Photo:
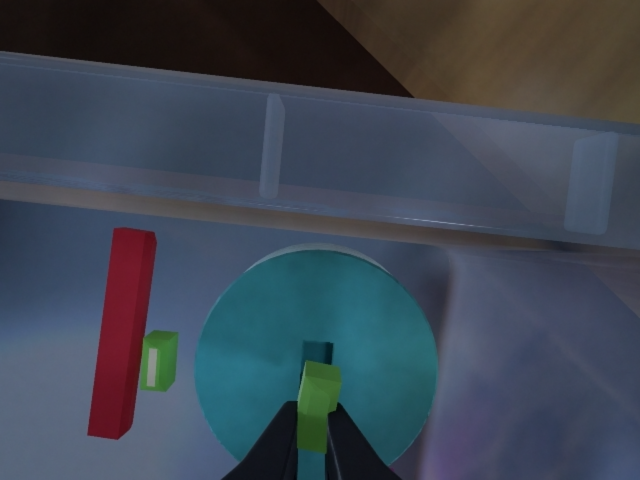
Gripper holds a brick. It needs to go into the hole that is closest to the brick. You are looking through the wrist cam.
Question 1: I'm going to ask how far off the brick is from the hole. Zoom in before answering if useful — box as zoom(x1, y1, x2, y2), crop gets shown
zoom(220, 290, 400, 470)
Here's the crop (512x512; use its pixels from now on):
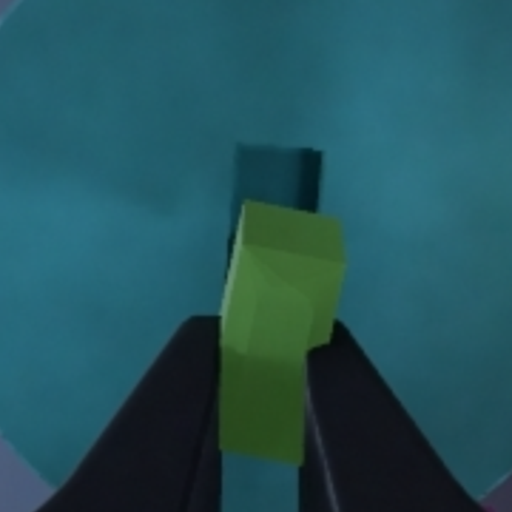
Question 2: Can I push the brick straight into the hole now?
Not yet. Roll the brick 7° counterclockwise, as seen from its tail end. Then guide it straight in.
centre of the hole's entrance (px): (273, 233)
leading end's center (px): (271, 302)
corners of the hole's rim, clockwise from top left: (235, 143), (326, 150), (311, 322), (221, 315)
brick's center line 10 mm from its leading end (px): (272, 358)
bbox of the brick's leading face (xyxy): [204, 199, 339, 404]
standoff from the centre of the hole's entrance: 18 mm
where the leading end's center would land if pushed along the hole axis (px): (273, 229)
